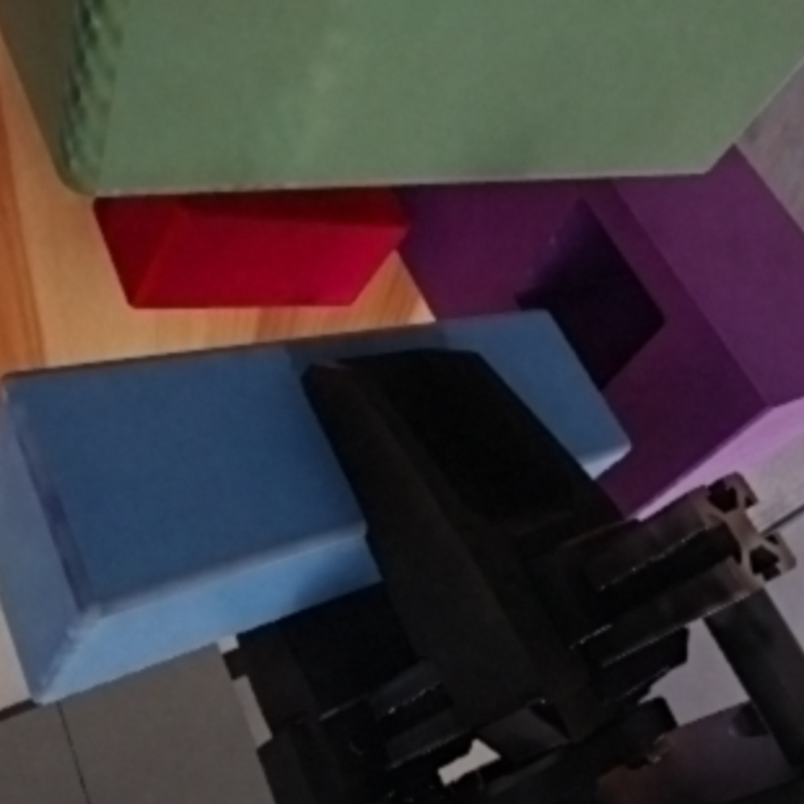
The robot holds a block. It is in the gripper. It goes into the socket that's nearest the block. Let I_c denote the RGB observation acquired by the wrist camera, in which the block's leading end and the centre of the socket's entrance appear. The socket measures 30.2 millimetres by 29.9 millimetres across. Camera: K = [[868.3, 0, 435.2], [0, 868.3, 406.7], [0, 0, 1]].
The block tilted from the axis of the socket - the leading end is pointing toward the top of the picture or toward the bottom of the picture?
Down
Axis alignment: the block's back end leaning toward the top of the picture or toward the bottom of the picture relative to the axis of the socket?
Up
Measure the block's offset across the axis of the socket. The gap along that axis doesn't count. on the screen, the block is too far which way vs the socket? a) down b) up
a
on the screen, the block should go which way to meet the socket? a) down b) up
b
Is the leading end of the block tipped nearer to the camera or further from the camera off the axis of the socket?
Further
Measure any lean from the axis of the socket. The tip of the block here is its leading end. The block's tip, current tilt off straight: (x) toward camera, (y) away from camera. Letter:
y
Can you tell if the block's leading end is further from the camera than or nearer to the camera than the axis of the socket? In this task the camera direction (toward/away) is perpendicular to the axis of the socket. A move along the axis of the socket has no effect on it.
Nearer
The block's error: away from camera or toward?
Toward the camera.
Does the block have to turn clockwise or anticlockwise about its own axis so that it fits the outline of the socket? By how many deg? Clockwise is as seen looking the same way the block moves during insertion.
Anticlockwise, 1°
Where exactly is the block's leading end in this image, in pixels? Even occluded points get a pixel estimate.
(541, 419)
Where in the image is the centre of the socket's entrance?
(582, 306)
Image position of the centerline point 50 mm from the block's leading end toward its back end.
(307, 477)
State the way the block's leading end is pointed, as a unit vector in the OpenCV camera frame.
[0.74, -0.15, 0.66]
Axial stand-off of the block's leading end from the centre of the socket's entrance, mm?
19.6 mm
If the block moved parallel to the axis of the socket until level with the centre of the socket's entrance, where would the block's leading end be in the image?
(619, 396)
